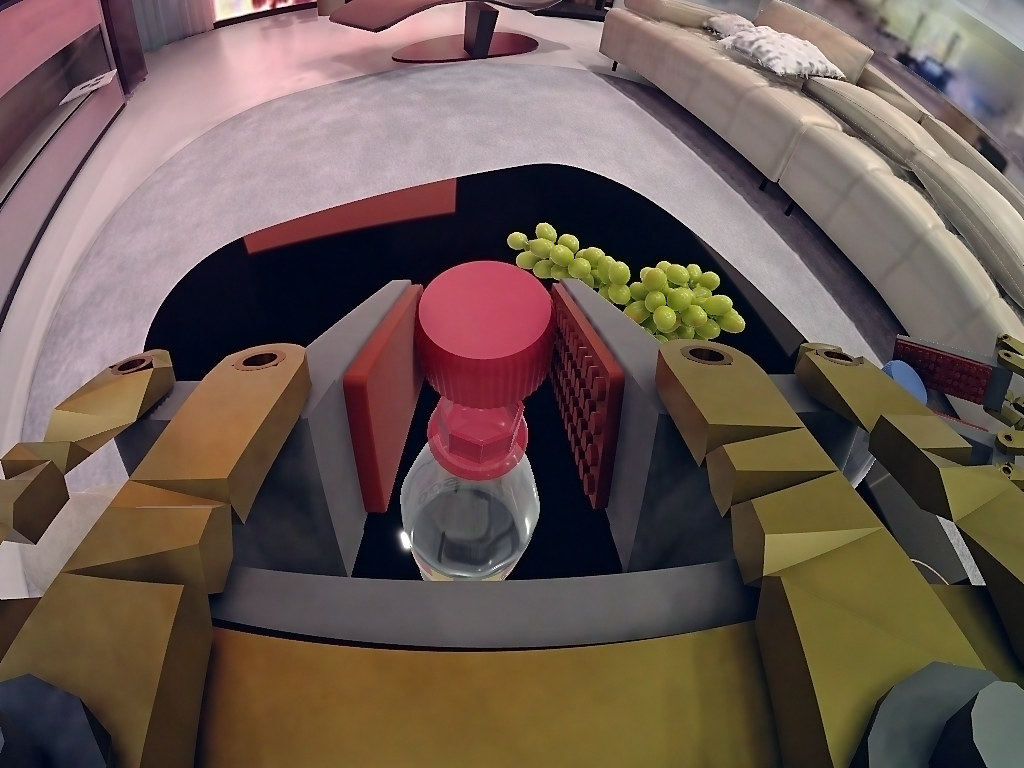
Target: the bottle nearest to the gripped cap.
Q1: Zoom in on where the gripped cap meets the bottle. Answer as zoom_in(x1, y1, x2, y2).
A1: zoom_in(330, 280, 600, 550)
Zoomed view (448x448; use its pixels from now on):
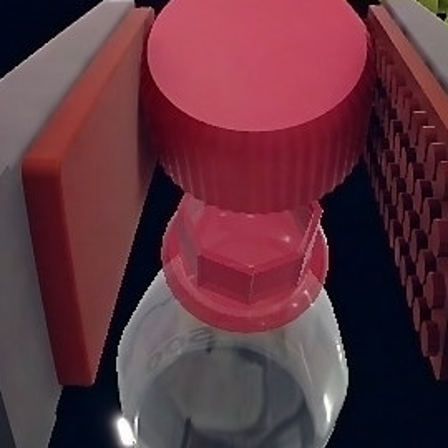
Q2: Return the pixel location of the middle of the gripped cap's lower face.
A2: [258, 119]
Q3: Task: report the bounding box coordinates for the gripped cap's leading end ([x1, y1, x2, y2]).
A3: [150, 39, 367, 214]
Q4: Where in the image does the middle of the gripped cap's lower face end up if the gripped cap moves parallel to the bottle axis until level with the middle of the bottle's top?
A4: [246, 223]
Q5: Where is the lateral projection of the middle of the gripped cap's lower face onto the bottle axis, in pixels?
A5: [263, 104]
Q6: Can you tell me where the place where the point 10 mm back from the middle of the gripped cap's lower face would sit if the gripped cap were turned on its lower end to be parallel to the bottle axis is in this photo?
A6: [264, 72]
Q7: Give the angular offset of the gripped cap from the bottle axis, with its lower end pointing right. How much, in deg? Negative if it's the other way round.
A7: 5
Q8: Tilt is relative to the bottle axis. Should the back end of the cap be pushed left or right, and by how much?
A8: Right, 5°
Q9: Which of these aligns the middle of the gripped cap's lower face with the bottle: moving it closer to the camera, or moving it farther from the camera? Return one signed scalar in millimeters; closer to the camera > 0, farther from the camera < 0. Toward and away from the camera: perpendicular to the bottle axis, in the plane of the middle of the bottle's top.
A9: -2.8
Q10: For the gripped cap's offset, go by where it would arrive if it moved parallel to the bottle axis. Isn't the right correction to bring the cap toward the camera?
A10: No
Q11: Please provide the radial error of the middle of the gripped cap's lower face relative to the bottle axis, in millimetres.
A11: 2.8
